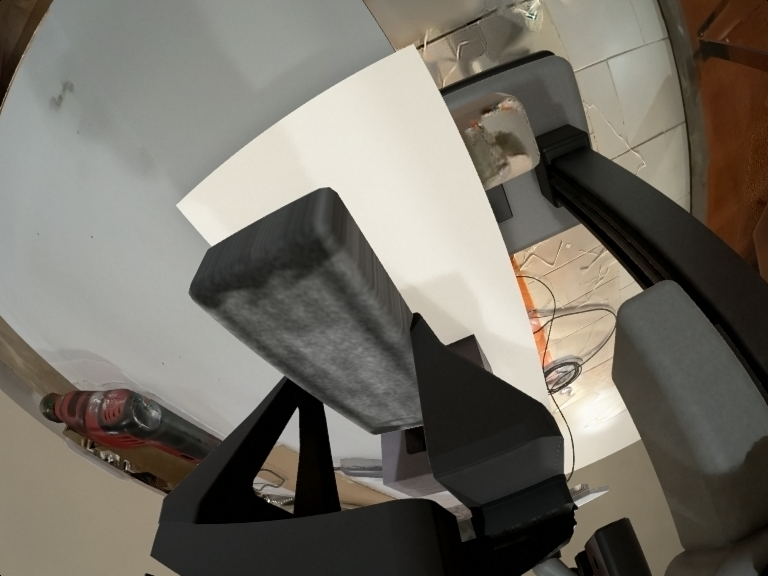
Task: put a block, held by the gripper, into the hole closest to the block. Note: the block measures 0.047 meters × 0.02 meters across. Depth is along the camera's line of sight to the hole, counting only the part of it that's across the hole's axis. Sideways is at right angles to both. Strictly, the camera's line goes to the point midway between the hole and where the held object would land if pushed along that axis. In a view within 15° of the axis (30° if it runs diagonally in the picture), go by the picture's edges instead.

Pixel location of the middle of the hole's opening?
(442, 429)

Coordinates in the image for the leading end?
(413, 410)

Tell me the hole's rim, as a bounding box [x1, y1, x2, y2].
[404, 400, 485, 455]

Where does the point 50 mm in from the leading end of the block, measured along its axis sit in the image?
(368, 366)

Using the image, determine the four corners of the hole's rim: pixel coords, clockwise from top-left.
(404, 425), (477, 400), (485, 431), (407, 455)

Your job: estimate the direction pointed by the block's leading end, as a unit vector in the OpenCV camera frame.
[0.41, 0.62, 0.66]

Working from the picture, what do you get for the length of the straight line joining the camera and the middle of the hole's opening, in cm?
19.7 cm

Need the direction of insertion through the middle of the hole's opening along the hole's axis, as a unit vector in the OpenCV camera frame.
[0.49, 0.66, 0.56]

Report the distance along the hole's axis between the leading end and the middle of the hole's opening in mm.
35 mm

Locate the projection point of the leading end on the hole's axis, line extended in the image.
(417, 405)

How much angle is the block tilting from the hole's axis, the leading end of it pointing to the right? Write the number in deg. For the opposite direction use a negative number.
-1

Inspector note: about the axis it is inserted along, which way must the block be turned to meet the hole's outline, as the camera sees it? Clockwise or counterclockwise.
counterclockwise

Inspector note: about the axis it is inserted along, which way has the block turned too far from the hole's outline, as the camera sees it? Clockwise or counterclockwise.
clockwise

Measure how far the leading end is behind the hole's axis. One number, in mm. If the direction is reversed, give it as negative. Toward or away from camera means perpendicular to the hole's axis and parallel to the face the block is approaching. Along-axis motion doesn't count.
-1

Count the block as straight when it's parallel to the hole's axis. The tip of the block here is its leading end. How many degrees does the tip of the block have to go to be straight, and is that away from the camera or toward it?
8°, toward the camera

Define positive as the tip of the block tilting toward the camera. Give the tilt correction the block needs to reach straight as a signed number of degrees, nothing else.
8

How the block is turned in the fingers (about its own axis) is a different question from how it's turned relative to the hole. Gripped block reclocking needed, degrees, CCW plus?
+7°

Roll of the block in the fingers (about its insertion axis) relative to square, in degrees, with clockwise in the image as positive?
7°
